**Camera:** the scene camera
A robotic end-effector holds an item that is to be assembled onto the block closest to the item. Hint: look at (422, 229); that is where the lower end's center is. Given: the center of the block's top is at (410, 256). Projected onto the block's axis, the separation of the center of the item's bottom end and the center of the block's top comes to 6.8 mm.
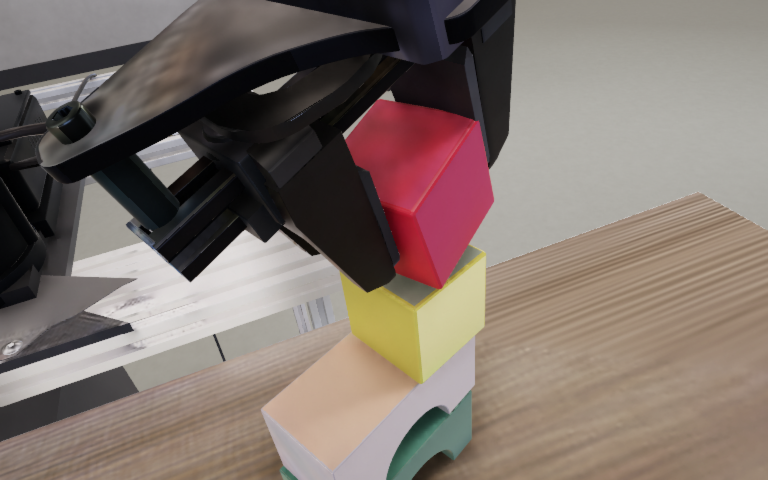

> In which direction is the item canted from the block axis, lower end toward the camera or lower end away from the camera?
away

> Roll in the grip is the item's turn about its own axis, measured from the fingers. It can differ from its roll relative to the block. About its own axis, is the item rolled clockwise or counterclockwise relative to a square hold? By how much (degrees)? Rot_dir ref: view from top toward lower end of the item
counterclockwise, 8.5 degrees

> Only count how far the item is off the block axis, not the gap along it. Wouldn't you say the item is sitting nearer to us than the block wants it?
No

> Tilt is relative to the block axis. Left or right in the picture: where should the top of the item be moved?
Right

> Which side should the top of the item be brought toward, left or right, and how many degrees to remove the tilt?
Right, 10.7°

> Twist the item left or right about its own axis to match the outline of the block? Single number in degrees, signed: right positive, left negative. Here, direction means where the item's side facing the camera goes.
-10.0

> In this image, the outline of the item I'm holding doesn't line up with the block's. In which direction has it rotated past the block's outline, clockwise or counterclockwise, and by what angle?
Counterclockwise, 10.0°.
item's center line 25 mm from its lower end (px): (398, 164)
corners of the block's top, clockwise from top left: (335, 261), (408, 212), (488, 250), (414, 311)
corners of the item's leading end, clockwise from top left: (407, 177), (496, 201), (441, 292), (351, 257)
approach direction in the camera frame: [0.10, 0.79, 0.61]
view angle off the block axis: 50.5 degrees
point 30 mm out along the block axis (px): (402, 159)
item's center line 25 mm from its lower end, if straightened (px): (417, 146)
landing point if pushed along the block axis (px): (424, 249)
